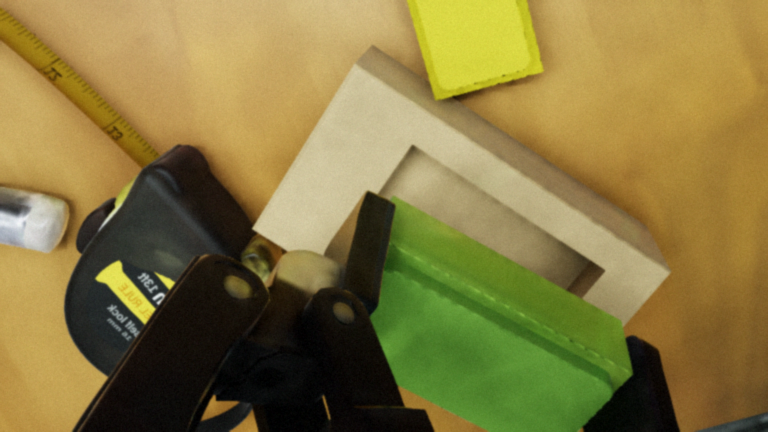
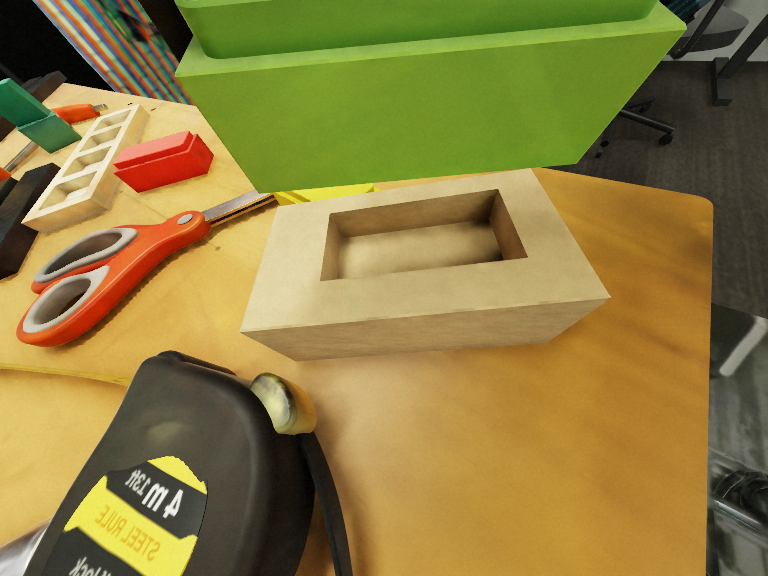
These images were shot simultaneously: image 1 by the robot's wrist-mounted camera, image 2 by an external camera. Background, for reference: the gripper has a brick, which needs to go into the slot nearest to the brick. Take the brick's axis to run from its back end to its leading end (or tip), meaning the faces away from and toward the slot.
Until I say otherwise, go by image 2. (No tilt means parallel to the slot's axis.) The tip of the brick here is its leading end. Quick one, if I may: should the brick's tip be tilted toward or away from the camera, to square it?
Toward

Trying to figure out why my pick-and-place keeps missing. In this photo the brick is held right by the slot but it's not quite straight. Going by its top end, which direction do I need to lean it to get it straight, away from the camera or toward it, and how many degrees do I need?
Away from the camera, 8°

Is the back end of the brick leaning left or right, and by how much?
Right, 6°

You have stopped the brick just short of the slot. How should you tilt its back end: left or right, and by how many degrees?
Left, 6°

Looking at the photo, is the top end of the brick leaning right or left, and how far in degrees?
Right, 6°

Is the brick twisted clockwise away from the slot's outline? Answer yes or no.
No
